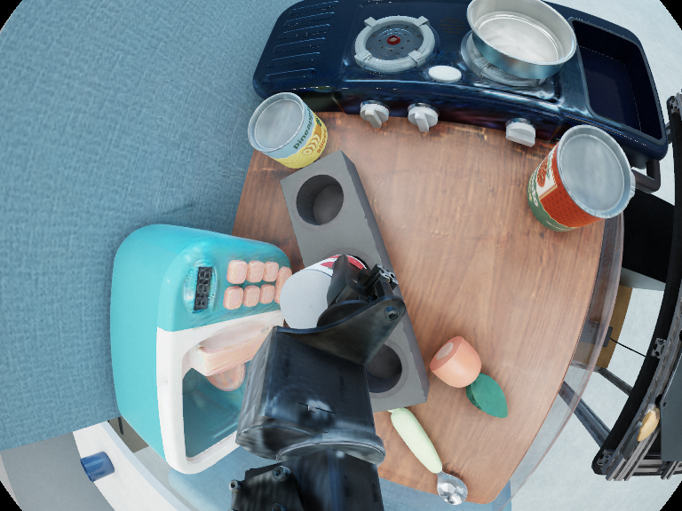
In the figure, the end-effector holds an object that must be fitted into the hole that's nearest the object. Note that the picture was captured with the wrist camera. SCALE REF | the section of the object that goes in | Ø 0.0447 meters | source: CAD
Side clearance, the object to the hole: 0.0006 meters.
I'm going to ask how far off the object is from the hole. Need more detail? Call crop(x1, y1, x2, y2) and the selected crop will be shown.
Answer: crop(270, 230, 390, 350)
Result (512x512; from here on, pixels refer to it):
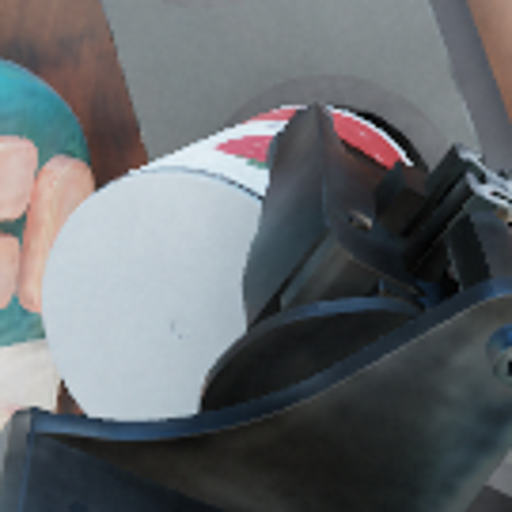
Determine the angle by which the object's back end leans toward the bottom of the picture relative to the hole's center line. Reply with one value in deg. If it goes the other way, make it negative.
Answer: 12
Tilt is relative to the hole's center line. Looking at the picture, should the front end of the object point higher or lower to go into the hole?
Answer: lower
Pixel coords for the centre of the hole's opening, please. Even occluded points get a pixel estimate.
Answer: (324, 222)
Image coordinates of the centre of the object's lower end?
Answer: (314, 222)
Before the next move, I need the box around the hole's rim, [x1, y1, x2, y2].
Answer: [216, 104, 440, 340]
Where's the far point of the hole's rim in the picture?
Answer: (217, 238)
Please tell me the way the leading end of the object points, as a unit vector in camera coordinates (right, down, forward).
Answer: [0.32, -0.16, 0.94]
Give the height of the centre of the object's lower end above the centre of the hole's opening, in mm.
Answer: 11 mm
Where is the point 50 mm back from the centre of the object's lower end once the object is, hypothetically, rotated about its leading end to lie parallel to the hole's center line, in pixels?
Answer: (194, 239)
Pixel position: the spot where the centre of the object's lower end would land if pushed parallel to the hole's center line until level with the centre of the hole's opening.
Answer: (334, 220)
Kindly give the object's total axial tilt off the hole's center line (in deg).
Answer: 12 degrees
